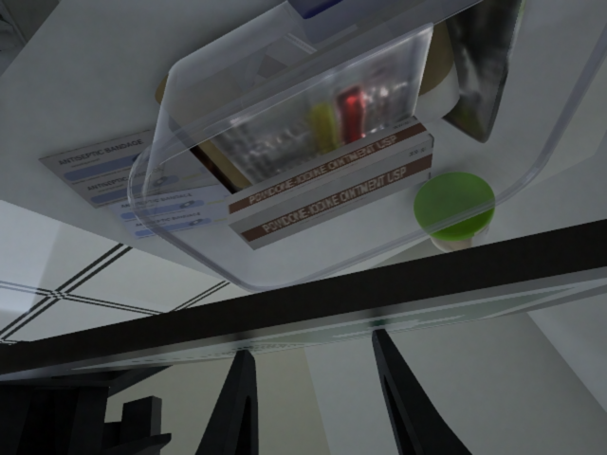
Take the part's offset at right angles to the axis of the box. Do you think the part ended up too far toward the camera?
No
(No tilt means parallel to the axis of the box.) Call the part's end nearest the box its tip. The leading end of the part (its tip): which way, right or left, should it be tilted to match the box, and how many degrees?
Left, 11°
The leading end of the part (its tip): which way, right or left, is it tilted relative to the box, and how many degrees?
Right, 11°
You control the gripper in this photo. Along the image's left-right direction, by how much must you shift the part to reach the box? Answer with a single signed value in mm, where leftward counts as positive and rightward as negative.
-44.4 mm
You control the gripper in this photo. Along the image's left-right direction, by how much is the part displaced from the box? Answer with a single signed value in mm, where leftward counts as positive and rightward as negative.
+44.4 mm
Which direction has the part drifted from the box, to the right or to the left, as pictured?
It has drifted to the left.
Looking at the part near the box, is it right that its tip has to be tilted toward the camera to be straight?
No
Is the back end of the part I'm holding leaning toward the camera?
No.
